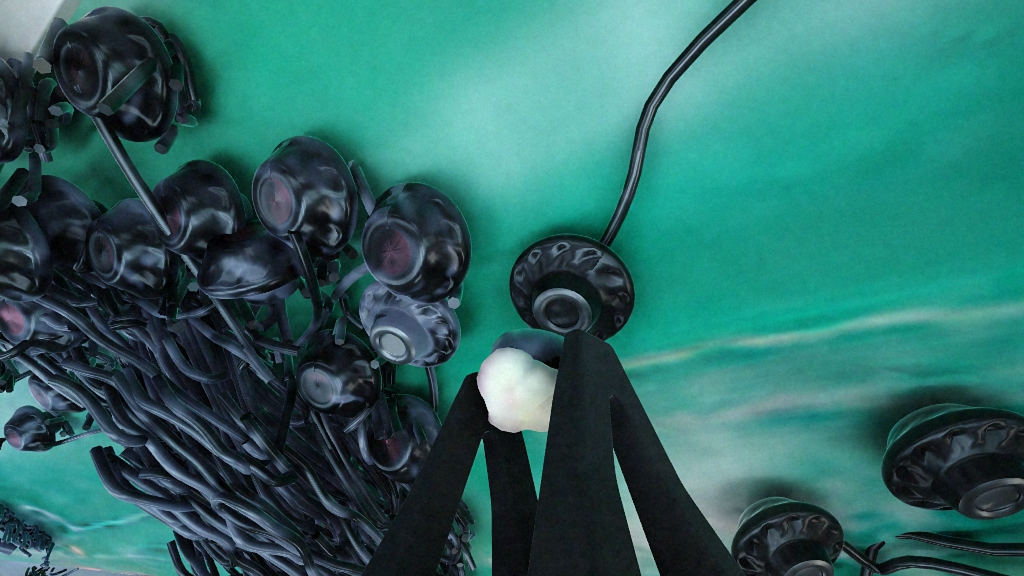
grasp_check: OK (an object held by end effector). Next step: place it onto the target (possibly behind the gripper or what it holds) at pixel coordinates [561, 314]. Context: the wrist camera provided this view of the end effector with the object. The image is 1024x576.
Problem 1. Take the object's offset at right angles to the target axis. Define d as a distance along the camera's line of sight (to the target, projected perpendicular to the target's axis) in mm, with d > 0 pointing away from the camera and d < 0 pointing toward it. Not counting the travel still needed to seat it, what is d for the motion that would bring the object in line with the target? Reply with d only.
0.9
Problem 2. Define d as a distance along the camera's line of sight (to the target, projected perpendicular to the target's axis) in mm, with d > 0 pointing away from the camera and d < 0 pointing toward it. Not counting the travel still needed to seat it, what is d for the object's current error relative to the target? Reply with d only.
-0.9
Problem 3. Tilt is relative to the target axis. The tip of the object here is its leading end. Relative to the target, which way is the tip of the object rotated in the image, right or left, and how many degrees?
Left, 7.1 degrees
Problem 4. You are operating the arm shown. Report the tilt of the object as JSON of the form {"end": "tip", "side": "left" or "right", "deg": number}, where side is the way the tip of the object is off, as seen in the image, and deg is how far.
{"end": "tip", "side": "left", "deg": 7.1}
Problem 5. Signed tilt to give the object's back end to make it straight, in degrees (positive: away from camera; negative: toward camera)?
-11.6°
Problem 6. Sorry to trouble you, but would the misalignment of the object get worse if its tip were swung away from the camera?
No
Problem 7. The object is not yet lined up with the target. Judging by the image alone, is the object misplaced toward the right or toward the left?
Toward the left
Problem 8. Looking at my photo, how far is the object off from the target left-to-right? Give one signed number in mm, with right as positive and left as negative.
-1.4 mm
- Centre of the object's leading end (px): [539, 360]
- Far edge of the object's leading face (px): [528, 384]
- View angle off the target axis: 36.5°
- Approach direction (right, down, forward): [0.30, -0.51, 0.81]
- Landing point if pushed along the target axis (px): [558, 311]
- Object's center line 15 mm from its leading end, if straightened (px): [522, 402]
